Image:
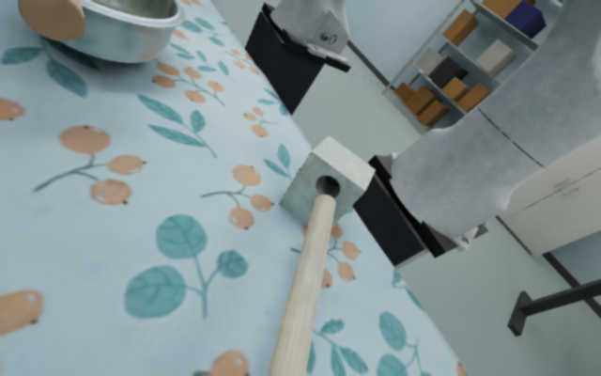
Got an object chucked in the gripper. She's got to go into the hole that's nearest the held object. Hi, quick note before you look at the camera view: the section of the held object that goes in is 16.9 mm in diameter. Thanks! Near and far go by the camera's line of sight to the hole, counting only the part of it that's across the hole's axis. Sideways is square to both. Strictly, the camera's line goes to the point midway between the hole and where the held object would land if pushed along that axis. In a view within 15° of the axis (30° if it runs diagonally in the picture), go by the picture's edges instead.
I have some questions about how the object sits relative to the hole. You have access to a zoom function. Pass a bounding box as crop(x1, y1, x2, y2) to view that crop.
crop(270, 150, 400, 280)
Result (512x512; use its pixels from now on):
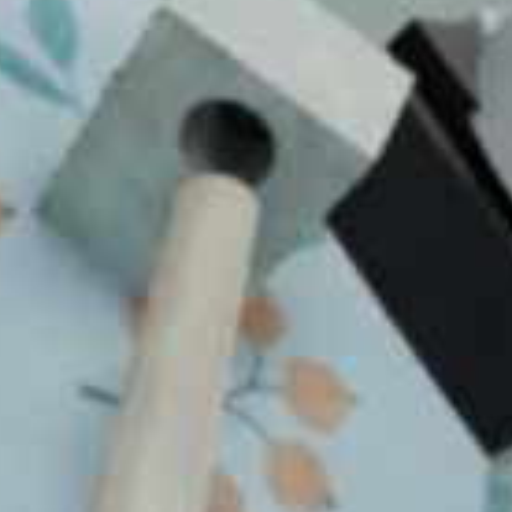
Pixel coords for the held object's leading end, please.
(217, 203)
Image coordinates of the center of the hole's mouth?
(225, 145)
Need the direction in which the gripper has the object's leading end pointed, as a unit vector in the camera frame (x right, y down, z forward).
[0.22, -0.59, 0.78]
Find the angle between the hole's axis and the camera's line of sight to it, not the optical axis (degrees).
34°
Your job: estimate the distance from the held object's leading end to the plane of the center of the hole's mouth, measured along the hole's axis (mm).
14 mm
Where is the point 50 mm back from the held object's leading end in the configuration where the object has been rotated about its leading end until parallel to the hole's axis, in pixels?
(114, 350)
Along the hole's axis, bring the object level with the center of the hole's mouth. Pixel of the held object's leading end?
(239, 172)
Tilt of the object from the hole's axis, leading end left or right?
Left
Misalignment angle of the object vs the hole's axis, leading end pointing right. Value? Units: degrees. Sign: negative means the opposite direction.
-14
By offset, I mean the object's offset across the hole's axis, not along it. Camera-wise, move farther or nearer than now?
Nearer
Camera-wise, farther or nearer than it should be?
Farther
